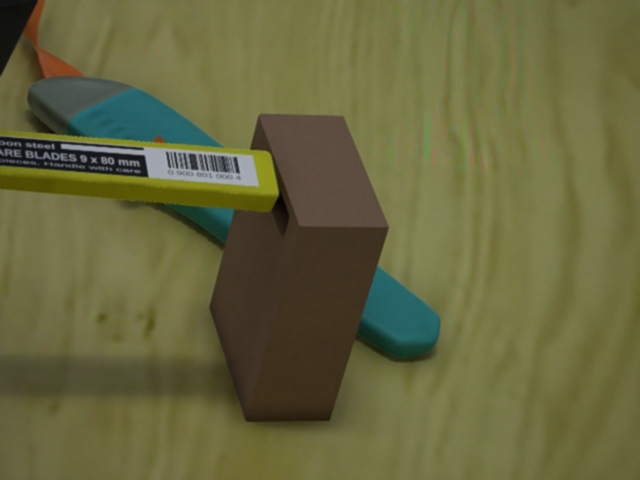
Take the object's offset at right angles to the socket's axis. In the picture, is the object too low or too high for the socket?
It's too high in the picture.
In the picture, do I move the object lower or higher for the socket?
Move it lower in the picture.
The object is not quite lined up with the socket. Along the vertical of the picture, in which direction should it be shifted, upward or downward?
Downward
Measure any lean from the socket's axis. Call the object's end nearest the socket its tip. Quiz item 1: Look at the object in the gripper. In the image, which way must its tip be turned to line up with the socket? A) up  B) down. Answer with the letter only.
A
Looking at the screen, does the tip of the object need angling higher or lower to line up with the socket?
Higher
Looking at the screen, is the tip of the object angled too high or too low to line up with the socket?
Too low
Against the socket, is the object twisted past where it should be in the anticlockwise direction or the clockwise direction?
clockwise
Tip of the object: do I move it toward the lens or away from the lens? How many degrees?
Toward the lens, 1.7°
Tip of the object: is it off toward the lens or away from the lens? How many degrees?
Away from the lens, 1.7°
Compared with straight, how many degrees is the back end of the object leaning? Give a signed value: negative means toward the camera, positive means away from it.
-1.7°
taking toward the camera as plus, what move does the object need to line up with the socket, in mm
-3 mm
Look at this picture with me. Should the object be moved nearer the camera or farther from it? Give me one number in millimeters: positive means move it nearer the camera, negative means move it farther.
-3 mm
